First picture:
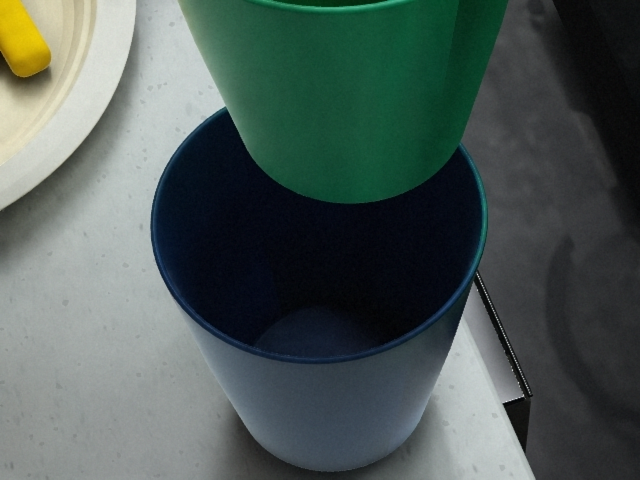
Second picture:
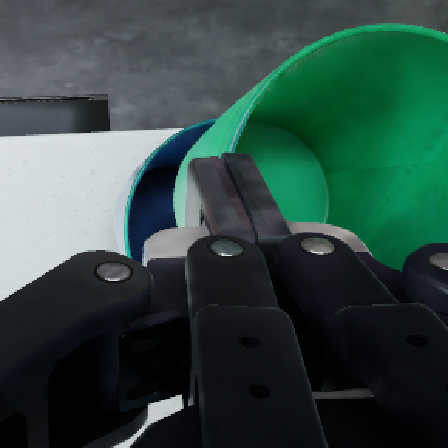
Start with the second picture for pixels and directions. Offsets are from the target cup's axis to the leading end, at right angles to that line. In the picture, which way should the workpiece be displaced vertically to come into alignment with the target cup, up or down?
Down

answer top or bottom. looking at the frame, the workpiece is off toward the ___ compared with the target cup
top

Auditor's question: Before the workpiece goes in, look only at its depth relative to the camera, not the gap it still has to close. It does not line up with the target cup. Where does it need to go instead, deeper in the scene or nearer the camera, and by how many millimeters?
Deeper in the scene, 6 mm

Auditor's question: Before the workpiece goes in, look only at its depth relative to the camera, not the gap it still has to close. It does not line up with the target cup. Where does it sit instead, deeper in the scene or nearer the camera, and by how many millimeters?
Nearer the camera, 6 mm

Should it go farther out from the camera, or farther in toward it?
Farther out from the camera, 6 mm.
